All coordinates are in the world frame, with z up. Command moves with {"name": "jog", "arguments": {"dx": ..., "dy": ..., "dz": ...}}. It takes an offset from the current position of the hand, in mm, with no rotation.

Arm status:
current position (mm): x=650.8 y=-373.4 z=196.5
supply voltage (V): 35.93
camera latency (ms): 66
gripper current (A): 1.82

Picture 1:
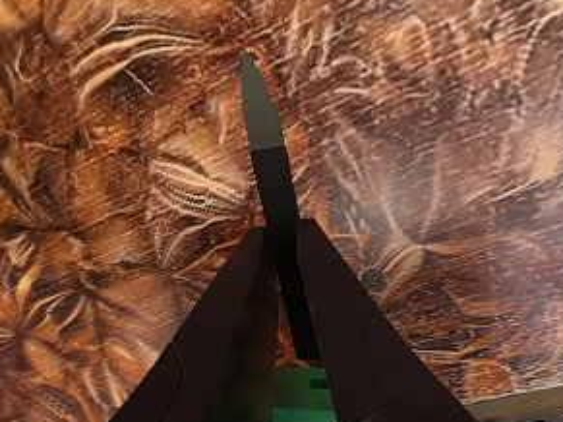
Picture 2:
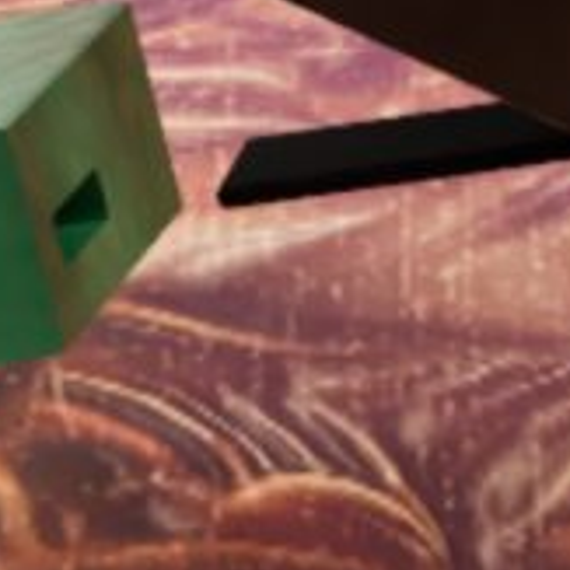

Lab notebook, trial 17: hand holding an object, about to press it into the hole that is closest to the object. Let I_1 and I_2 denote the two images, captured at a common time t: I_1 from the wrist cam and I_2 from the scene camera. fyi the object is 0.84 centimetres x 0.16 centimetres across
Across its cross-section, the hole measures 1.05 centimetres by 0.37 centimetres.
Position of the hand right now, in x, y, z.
x=650.8 y=-373.4 z=196.5
